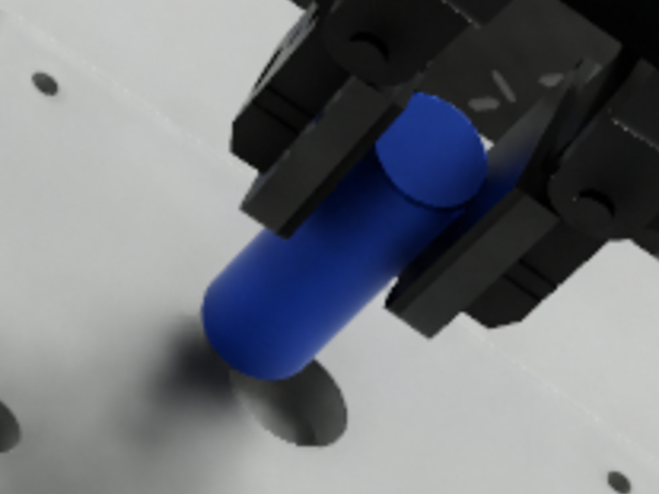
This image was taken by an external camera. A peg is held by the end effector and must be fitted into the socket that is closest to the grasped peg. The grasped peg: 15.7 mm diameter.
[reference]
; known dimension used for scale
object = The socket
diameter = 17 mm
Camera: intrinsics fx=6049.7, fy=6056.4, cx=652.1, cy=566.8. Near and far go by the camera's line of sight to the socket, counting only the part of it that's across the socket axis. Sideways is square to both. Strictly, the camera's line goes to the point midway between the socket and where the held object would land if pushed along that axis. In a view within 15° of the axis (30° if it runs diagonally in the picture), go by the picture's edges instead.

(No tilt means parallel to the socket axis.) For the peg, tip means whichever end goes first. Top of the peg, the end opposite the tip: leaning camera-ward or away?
Camera-ward
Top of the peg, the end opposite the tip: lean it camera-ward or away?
Away
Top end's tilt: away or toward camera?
toward
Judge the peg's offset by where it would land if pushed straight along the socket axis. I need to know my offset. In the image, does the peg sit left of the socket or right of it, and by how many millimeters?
Left of it, 8.4 mm
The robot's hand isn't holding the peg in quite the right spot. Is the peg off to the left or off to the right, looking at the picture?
It's off to the left.
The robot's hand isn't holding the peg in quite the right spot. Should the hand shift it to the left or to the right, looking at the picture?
It should shift it to the right.
